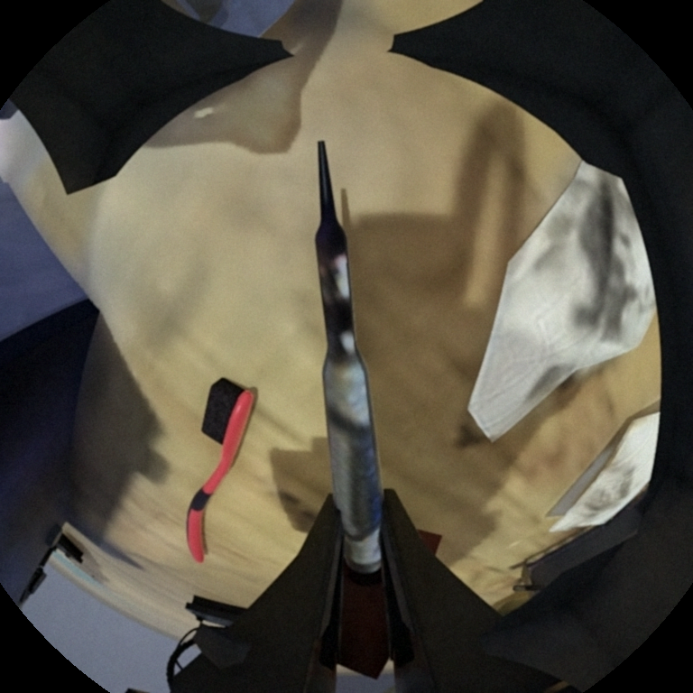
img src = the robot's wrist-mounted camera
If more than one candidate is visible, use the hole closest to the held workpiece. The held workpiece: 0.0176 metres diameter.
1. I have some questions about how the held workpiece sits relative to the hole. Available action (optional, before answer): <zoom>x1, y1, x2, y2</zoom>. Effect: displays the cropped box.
<zoom>300, 460, 460, 620</zoom>
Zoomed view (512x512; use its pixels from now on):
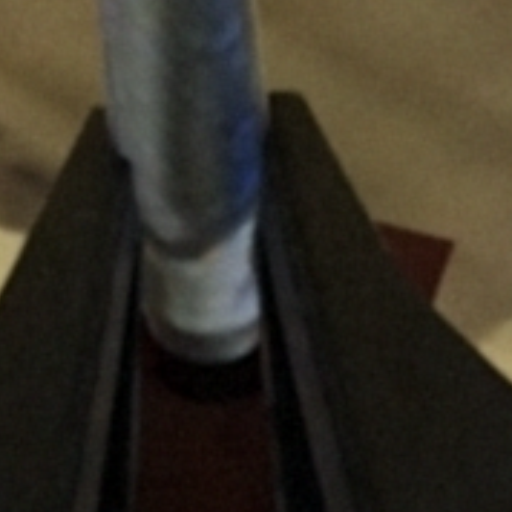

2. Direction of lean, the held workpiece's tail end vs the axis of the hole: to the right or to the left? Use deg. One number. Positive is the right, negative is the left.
0

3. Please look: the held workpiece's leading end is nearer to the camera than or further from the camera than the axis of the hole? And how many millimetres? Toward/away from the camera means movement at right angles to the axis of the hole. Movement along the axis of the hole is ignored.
4.5 mm further

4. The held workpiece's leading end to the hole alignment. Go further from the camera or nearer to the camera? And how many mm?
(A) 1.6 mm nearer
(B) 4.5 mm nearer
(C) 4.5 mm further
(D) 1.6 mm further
B

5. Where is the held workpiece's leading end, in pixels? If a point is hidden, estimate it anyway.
(209, 310)

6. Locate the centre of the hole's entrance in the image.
(216, 340)

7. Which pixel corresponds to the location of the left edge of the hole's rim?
(143, 347)

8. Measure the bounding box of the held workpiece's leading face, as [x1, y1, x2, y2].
[147, 259, 271, 364]

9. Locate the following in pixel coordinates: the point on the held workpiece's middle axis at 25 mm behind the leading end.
(200, 226)

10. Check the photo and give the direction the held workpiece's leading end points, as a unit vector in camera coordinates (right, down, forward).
[0.09, 0.91, 0.39]

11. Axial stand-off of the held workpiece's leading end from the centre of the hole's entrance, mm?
1.1 mm

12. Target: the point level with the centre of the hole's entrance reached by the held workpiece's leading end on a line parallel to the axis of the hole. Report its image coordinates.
(209, 313)

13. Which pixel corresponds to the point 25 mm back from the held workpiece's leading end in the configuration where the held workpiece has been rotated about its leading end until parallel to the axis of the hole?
(199, 226)
